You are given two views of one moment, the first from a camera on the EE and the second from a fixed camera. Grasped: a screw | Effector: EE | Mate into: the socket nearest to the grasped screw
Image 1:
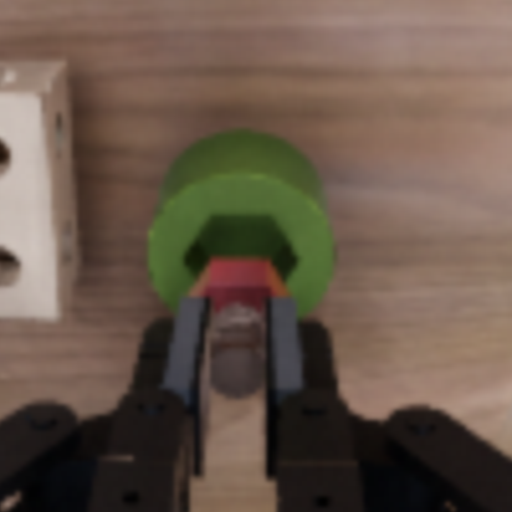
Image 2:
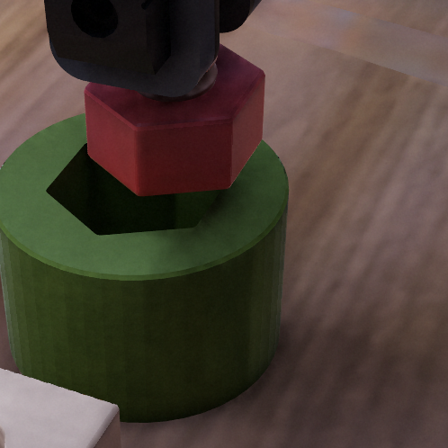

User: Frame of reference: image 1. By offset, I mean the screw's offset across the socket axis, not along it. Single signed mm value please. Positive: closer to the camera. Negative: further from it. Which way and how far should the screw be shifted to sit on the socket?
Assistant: 6.3

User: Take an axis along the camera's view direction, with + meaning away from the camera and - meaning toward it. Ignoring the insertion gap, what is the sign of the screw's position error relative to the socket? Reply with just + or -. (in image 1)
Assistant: +

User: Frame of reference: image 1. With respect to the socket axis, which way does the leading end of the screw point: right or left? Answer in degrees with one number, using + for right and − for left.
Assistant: 1

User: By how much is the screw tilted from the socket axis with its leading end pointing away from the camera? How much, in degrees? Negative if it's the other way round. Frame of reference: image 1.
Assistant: 0

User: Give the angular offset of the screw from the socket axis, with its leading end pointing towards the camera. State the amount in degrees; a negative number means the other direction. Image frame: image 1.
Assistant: 0
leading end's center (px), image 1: (239, 299)
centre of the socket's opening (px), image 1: (241, 260)
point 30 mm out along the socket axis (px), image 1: (239, 326)
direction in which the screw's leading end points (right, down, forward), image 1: [0.01, -0.25, 0.97]
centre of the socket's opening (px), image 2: (137, 183)
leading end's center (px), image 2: (174, 149)
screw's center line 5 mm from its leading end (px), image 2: (174, 121)
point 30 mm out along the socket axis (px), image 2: (132, 7)
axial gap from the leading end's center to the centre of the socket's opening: 7.8 mm
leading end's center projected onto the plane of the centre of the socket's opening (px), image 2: (175, 192)
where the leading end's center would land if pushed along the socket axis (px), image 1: (240, 283)
